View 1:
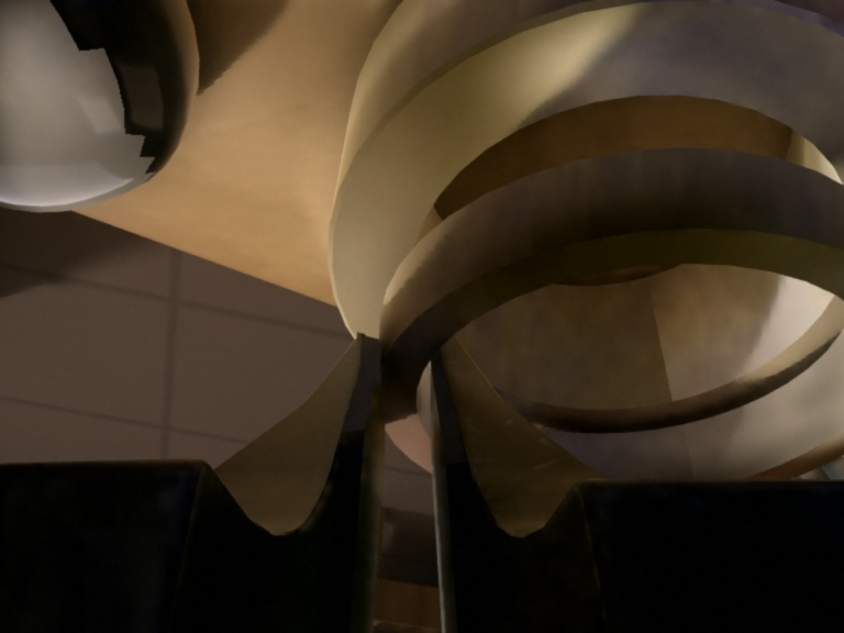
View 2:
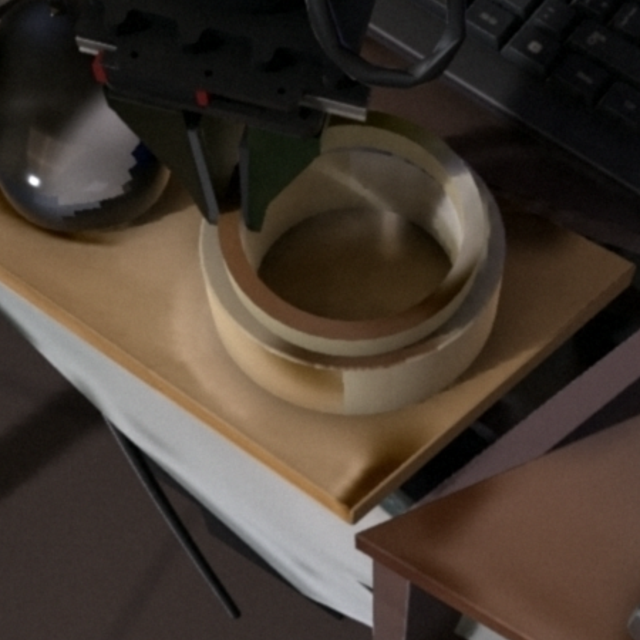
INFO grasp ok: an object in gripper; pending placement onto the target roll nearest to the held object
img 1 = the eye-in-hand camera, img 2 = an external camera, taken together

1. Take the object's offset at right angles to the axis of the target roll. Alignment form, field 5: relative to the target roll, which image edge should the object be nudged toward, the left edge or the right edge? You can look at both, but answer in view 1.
Right edge

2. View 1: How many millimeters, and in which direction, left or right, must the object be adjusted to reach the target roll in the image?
1.0 mm, right

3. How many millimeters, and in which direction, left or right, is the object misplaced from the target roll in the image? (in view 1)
1.0 mm, left

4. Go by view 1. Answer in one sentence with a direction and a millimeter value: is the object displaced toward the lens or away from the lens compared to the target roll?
It is displaced 5.5 mm away from the lens.

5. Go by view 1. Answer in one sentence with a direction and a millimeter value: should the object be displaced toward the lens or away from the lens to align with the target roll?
It should be displaced 5.5 mm toward the lens.

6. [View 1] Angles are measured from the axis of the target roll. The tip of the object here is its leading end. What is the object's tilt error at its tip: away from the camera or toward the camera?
The tip is off by 7° toward the camera.
